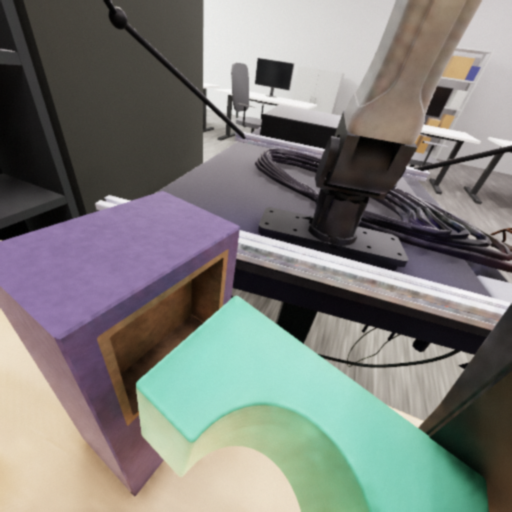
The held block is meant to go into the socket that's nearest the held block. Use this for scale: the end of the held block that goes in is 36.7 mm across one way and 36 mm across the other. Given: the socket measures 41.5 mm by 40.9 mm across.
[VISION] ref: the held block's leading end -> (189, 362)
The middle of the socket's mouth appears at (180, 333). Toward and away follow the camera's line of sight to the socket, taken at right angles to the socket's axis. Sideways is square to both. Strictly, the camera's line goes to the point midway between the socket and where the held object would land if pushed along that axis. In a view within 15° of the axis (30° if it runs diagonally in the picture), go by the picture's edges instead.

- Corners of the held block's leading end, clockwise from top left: (133, 383), (236, 293), (218, 350), (139, 433)
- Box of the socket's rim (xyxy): [109, 257, 223, 416]
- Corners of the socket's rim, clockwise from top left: (109, 337), (223, 257), (216, 331), (133, 416)
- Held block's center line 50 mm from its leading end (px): (331, 490)
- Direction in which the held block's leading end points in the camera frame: [-0.80, -0.52, 0.30]
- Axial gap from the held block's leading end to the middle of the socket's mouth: 8.5 mm
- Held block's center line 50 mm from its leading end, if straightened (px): (343, 479)
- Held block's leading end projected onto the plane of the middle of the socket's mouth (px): (169, 347)
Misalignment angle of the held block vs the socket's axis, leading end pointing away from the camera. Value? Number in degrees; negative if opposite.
-6
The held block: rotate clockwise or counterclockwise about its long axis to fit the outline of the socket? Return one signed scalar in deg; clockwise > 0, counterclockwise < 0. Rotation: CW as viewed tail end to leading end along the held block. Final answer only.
1
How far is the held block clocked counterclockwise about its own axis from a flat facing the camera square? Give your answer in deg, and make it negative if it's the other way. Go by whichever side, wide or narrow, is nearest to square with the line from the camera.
-22
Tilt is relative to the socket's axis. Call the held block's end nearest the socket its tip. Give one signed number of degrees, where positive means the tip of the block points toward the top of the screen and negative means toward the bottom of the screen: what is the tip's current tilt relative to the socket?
4
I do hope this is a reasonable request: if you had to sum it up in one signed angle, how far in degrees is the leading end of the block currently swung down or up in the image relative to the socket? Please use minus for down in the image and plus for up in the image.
+4°
